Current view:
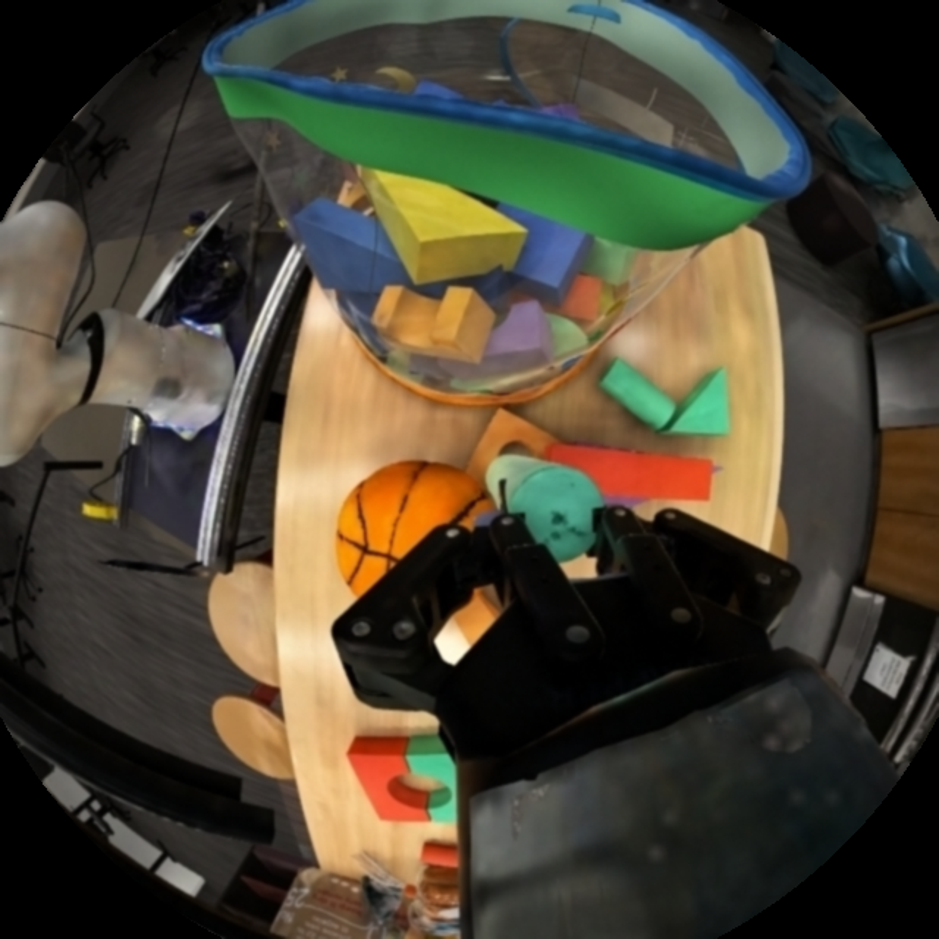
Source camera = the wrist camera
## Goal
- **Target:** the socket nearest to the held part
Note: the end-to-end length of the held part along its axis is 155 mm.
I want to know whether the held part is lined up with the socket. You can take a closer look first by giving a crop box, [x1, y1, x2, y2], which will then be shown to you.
[470, 400, 620, 550]
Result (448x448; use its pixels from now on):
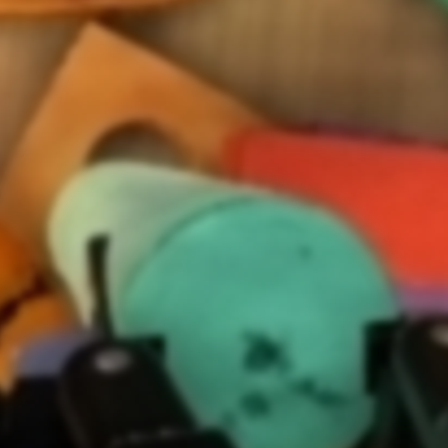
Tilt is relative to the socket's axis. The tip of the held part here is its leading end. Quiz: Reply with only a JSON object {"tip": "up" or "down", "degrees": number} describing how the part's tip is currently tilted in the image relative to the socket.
{"tip": "up", "degrees": 3}
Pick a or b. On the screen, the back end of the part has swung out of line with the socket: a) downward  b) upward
a
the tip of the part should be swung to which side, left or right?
right
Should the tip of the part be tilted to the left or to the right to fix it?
The tip should be tilted to the right.
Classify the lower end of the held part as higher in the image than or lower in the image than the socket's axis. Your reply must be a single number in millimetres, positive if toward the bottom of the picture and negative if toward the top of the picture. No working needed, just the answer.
12.8
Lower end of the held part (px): (118, 231)
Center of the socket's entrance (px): (141, 183)
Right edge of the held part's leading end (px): (187, 231)
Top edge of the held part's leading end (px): (118, 160)
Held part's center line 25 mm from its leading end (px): (130, 240)
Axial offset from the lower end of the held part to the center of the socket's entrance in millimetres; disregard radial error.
Unclear from nearly end-on: probably 23 to 58 mm. A look from the side would settle it.
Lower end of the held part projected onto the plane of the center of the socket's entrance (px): (108, 225)
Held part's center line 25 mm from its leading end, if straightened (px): (125, 236)
